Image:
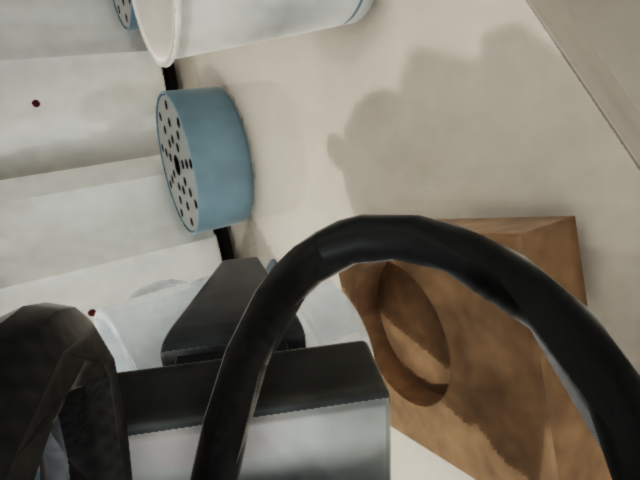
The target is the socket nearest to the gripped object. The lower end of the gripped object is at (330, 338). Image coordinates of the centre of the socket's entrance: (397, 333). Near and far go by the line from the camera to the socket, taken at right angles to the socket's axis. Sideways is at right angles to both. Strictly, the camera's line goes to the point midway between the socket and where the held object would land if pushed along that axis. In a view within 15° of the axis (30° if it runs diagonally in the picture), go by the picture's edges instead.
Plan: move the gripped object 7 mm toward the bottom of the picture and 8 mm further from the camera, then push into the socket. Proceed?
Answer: Not yet. Tilt the gripped object's back end 3.9° toward the top of the picture and 6.0° further from the camera, pivoting on its leading end. Then make that move, and slide it straight in.
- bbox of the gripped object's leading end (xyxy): [290, 270, 378, 406]
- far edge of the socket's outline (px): (365, 344)
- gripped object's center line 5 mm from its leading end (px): (319, 343)
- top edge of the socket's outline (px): (369, 264)
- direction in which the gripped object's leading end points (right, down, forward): [0.80, -0.26, 0.53]
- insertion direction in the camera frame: [0.87, -0.24, 0.43]
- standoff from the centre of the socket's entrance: 33 mm
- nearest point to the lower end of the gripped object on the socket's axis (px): (329, 360)
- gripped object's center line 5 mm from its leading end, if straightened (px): (318, 342)
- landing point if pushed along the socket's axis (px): (400, 312)
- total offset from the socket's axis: 11 mm
